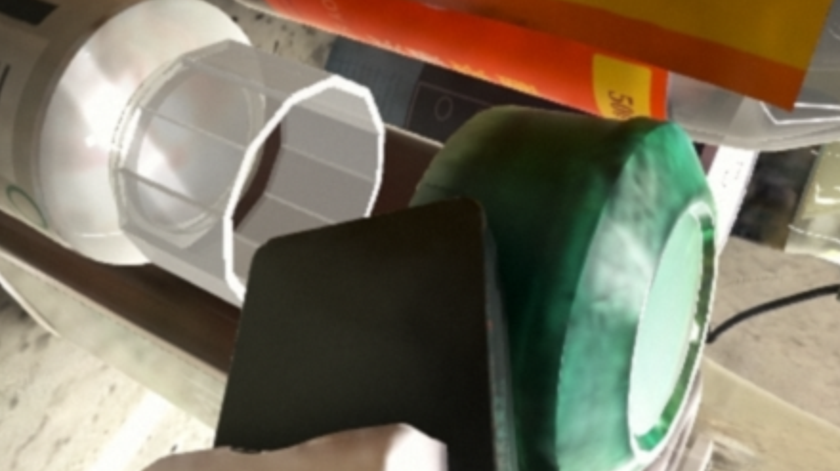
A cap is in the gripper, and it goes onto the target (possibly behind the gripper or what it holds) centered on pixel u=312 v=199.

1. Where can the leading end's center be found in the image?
(478, 277)

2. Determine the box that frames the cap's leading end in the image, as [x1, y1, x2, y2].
[375, 104, 552, 448]

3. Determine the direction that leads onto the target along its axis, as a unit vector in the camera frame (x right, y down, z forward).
[-0.85, -0.33, 0.41]

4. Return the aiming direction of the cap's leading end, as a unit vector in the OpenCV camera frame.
[-0.85, -0.17, 0.49]

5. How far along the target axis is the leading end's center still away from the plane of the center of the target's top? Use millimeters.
28 mm

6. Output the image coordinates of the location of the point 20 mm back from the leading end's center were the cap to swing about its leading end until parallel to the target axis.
(645, 347)

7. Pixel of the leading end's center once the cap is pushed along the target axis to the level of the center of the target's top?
(284, 194)

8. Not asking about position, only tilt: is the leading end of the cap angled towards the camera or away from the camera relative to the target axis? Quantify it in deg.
away, 7 deg

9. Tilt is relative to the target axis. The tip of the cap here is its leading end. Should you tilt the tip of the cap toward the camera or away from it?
toward

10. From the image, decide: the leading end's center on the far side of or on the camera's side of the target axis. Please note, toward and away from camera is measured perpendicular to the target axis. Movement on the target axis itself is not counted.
camera's side

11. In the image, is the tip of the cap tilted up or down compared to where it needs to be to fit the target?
down

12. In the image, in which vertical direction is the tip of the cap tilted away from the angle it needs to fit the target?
Down
